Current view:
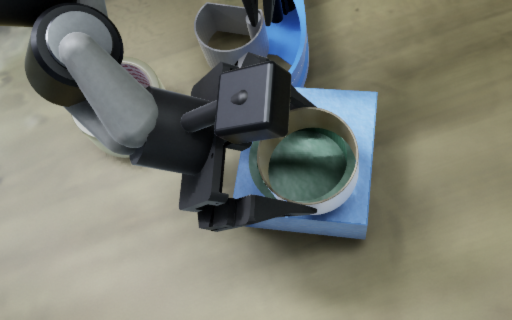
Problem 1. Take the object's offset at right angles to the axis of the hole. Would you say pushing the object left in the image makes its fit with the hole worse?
No
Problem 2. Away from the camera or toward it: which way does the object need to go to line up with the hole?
away
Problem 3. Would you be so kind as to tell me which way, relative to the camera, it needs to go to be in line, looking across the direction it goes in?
Away from the camera
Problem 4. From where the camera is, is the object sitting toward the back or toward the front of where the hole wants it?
front
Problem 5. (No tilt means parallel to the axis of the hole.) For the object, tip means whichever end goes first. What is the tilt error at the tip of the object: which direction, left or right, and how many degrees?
Right, 3°
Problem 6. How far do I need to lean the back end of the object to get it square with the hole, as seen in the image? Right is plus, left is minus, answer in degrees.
3°
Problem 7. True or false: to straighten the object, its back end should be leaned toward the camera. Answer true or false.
false
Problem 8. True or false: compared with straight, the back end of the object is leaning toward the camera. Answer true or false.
true
